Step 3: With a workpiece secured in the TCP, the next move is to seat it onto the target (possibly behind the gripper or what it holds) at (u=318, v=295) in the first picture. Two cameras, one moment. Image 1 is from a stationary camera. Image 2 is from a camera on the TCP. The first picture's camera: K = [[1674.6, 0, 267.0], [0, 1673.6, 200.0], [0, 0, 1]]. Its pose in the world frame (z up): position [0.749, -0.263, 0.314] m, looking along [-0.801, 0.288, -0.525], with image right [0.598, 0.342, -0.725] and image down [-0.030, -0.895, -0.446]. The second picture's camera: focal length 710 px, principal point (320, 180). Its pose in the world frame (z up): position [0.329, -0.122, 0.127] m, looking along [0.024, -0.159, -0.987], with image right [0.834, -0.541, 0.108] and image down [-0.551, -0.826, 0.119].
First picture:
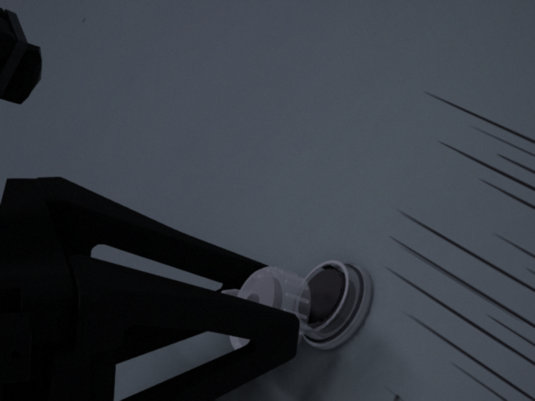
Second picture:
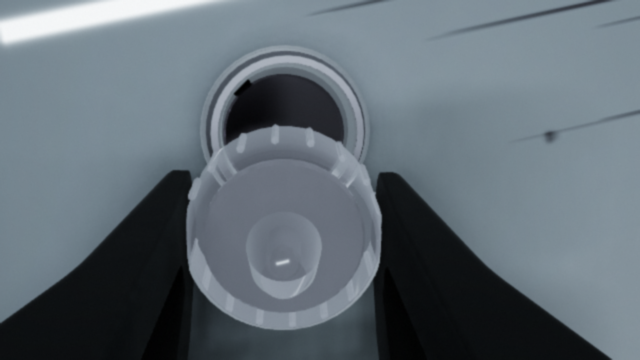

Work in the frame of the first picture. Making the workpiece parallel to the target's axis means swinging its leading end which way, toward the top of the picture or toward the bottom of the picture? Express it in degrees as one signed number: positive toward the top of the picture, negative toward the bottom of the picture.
-9

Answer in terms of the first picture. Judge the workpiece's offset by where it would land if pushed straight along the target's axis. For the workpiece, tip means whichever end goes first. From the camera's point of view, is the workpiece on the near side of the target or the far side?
The far side.

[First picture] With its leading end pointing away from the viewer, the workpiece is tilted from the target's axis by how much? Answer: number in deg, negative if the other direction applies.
-6

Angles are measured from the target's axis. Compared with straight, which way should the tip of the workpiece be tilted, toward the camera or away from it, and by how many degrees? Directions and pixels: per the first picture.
Away from the camera, 6°
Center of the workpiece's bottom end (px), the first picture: (284, 321)
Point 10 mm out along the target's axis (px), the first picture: (296, 282)
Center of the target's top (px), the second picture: (283, 134)
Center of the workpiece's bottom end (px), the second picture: (284, 215)
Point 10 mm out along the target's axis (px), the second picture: (287, 138)
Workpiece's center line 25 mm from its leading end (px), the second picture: (283, 283)
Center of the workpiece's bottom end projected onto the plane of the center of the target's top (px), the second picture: (282, 212)
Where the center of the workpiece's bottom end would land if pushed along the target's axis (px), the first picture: (293, 326)

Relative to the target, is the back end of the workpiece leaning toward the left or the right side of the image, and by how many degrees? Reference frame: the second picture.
Toward the left side, 3 degrees

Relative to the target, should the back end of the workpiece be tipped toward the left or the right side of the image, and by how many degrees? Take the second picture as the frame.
Toward the right side, 3 degrees
